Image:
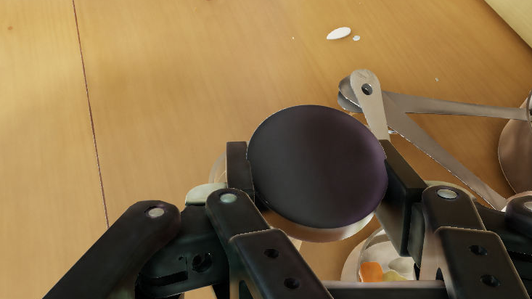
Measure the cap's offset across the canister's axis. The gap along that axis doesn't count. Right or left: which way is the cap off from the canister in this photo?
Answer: It's off to the right.
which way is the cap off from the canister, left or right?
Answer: right
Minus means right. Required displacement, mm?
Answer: 17.3 mm
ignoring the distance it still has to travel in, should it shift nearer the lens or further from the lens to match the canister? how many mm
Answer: further from the lens, 3.9 mm
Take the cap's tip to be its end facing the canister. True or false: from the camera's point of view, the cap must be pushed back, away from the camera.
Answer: True
